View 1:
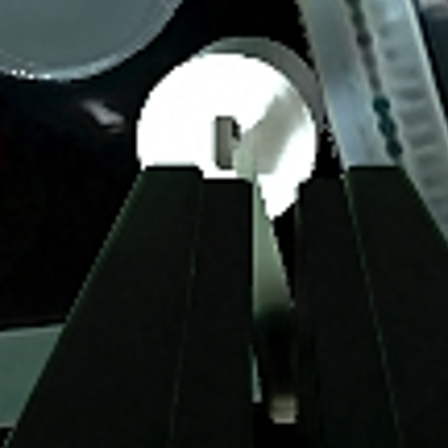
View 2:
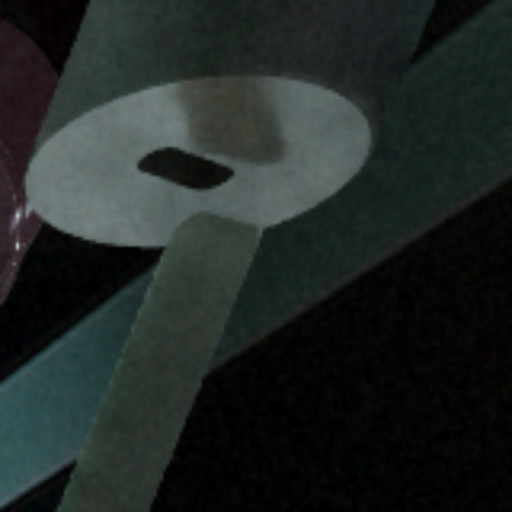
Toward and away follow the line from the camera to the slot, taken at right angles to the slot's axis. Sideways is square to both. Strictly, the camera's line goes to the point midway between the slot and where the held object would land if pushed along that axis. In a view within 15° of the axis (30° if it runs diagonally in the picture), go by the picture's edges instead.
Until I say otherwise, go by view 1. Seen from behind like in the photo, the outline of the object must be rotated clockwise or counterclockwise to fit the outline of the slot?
clockwise
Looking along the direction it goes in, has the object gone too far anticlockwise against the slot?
Yes
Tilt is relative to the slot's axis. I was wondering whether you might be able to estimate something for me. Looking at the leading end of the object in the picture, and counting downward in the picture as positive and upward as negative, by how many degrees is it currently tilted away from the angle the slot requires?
+5°
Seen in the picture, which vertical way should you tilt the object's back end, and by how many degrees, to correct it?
Down, 5°
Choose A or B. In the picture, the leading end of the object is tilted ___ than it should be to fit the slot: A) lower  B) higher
A
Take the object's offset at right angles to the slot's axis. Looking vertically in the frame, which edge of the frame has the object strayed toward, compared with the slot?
The bottom edge
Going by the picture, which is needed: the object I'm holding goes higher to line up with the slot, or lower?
higher
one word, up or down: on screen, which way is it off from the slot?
down
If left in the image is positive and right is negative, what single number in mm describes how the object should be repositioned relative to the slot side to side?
+3.9 mm
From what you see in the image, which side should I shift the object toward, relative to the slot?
The left
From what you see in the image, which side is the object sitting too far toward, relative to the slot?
The right
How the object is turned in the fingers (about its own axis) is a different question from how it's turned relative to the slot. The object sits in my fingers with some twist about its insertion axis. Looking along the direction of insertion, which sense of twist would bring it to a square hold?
Clockwise
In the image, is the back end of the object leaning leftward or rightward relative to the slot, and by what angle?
Rightward, 7°
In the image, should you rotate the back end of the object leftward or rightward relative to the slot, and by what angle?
Leftward, 7°
